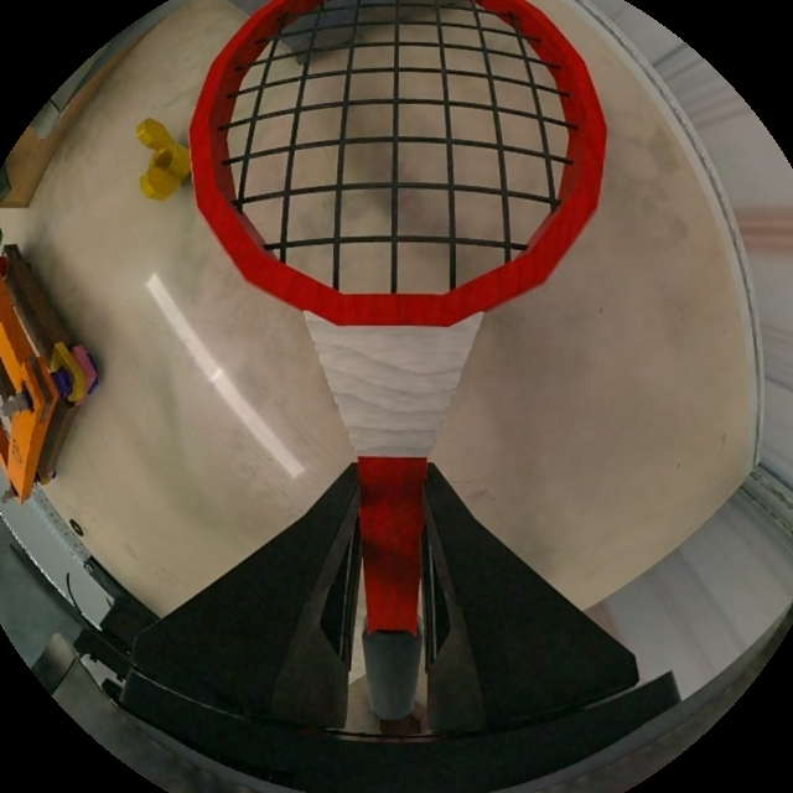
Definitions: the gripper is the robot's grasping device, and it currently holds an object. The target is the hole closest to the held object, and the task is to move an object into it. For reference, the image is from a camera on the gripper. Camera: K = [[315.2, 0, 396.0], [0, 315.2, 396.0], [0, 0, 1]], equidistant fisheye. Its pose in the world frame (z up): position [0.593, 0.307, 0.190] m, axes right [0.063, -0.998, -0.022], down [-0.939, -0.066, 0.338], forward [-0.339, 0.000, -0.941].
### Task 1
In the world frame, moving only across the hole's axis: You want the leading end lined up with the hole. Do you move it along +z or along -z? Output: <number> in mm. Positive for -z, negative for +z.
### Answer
-12.7
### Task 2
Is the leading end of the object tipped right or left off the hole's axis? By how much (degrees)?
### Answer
3° right
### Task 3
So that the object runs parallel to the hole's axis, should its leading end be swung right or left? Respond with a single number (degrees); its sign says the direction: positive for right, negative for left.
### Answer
-3
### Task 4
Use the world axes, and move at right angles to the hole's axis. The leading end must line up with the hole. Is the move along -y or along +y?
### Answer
-y
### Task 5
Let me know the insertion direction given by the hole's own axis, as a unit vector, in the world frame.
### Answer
[-1.00, 0.00, 0.00]
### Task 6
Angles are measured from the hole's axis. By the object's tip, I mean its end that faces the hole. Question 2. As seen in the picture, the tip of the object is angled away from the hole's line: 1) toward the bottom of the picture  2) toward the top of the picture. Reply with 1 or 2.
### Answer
1
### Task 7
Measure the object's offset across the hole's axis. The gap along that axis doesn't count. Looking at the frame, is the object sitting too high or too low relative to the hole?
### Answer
Too high
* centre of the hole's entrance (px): (403, 723)
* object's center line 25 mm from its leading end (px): (392, 687)
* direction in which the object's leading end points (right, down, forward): [-0.01, 0.98, 0.21]
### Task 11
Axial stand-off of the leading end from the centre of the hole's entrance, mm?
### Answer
Hard to tell from nearly end-on: roughly 0 to 17 mm. A look from the side would help.
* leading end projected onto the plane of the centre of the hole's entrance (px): (392, 704)
